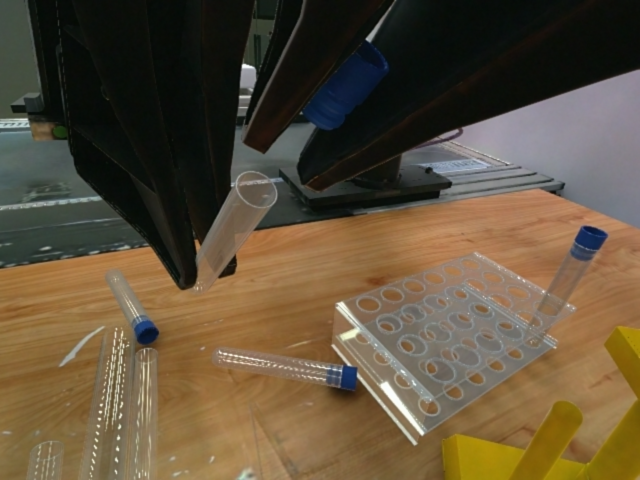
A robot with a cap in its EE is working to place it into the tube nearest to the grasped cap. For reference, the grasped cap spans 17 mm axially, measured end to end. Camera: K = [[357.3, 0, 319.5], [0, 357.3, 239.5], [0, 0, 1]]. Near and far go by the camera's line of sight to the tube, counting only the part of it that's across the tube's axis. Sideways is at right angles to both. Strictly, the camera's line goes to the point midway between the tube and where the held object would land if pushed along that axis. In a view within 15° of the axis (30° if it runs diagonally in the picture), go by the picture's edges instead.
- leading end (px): x=316, y=115
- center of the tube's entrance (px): x=257, y=189
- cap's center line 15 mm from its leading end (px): x=358, y=56
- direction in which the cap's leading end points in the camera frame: [-0.55, 0.55, 0.63]
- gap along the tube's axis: 28.8 mm
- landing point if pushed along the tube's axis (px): x=268, y=186
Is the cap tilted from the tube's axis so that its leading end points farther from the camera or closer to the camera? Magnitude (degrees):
closer, 10°
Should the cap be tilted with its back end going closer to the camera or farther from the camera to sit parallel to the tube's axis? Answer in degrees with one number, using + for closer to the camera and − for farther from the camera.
10
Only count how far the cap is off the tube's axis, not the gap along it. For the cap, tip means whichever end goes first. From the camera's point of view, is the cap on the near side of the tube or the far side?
The far side.
